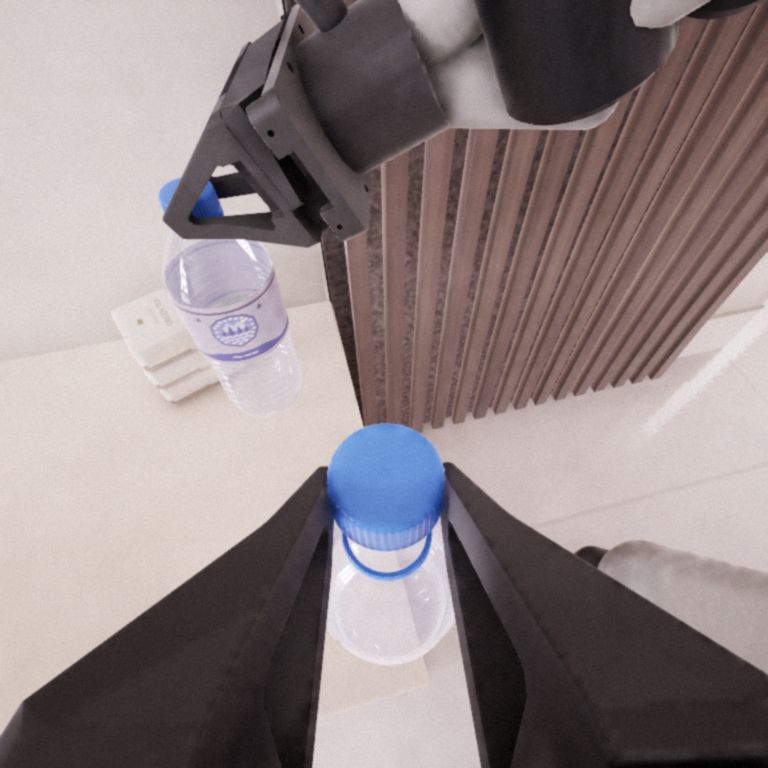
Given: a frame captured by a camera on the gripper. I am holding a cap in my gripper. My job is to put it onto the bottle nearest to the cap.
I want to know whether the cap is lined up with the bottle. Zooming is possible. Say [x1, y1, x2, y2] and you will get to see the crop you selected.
[300, 390, 510, 600]
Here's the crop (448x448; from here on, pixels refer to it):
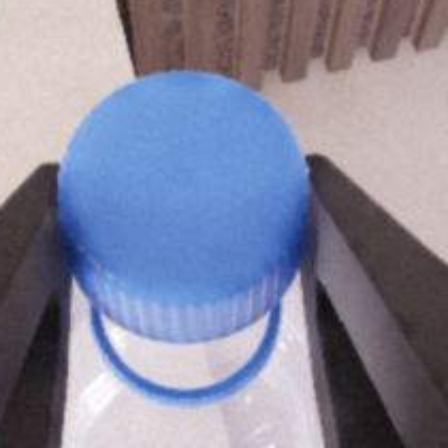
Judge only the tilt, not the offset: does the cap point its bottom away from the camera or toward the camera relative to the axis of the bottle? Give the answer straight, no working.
toward
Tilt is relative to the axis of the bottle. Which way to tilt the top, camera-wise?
Toward the camera.
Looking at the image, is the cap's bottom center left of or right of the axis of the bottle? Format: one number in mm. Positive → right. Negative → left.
+0.1
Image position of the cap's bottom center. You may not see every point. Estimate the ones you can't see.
(184, 221)
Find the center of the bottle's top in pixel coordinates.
(184, 277)
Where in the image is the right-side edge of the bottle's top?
(275, 274)
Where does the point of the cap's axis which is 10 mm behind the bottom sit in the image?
(183, 186)
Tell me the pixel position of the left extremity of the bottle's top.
(94, 279)
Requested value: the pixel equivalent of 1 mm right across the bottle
7.0
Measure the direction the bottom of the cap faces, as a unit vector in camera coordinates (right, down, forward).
[0.02, 0.60, 0.80]
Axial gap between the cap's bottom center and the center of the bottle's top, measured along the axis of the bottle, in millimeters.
22.6 mm
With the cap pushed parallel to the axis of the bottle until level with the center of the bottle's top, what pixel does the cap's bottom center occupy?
(185, 278)
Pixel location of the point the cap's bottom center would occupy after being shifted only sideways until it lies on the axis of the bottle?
(183, 220)
